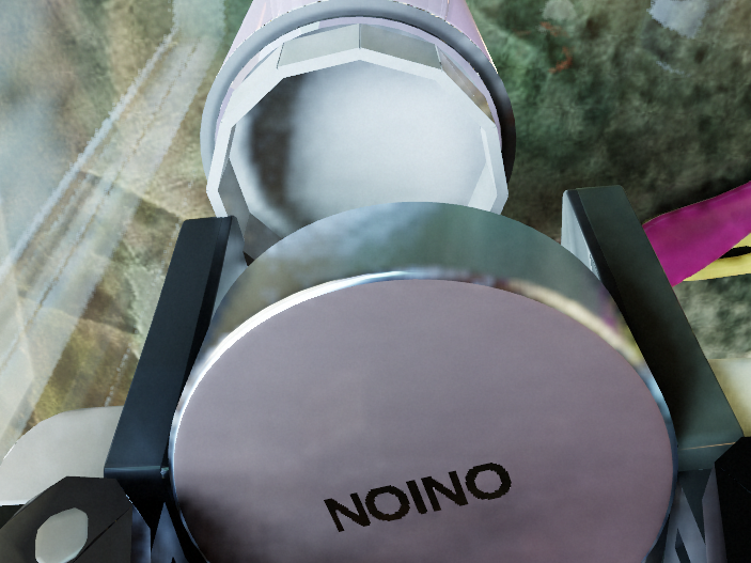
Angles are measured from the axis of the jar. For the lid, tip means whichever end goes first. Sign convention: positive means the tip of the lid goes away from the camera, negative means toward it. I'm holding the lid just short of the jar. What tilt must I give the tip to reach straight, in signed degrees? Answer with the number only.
-6
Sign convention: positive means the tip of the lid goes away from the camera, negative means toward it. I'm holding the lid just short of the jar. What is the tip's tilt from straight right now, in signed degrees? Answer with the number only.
6
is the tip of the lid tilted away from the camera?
yes
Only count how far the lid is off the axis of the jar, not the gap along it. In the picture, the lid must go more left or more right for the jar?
More left
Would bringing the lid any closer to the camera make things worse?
No
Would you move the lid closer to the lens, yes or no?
Yes
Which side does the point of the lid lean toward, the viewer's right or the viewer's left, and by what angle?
The viewer's right, 2°
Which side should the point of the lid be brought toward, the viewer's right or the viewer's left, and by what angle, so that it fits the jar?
The viewer's left, 2°
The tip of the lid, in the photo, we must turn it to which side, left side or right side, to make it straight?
left
